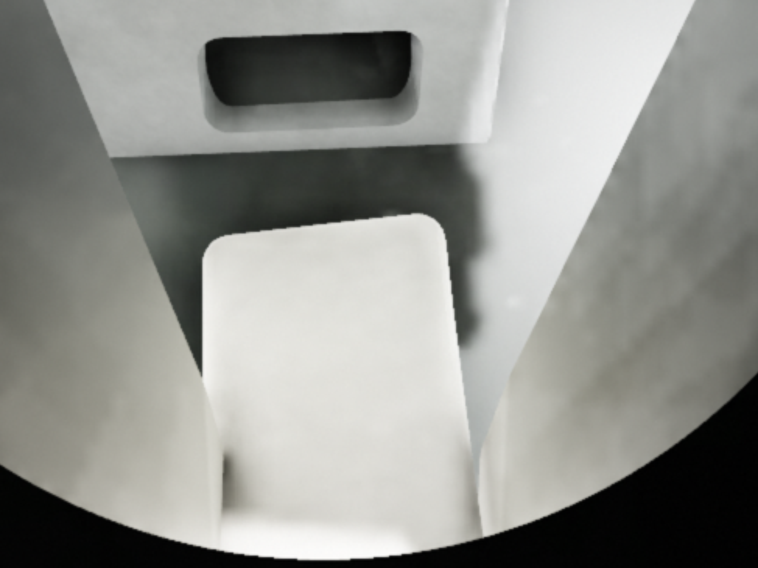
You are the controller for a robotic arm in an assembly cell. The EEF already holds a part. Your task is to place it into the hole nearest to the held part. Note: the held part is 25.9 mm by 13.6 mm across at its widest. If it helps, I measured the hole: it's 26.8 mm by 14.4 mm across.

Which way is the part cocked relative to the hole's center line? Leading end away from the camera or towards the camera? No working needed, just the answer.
towards
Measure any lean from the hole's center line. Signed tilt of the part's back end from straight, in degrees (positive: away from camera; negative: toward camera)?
+8°
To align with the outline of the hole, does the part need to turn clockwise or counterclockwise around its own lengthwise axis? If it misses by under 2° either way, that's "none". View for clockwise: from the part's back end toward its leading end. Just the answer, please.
clockwise
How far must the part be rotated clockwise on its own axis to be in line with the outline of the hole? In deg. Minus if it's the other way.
7
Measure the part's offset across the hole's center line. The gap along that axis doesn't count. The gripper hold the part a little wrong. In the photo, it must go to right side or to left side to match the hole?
Left side
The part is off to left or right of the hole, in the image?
Right
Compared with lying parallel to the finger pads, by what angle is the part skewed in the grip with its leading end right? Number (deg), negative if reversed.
-3
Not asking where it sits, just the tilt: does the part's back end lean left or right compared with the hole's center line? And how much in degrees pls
right, 1°
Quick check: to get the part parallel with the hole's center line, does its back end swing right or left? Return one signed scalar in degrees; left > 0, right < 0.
1
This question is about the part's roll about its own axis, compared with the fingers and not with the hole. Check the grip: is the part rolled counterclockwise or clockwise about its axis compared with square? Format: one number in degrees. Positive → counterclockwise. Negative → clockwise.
7
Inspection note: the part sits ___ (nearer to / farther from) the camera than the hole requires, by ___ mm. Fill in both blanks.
Farther from, 2.2 mm
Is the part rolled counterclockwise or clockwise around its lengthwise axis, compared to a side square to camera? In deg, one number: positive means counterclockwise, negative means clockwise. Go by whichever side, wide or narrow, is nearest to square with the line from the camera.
5
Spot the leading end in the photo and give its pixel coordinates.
(325, 248)
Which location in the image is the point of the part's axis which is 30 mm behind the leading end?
(344, 507)
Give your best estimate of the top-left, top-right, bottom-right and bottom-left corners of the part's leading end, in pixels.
(201, 229), (435, 200), (439, 266), (227, 291)
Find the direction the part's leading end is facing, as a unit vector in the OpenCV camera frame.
[-0.07, -0.89, 0.46]
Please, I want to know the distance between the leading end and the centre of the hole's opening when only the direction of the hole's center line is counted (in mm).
24.5 mm
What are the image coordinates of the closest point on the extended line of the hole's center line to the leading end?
(318, 234)
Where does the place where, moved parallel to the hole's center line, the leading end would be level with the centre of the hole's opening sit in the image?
(317, 98)
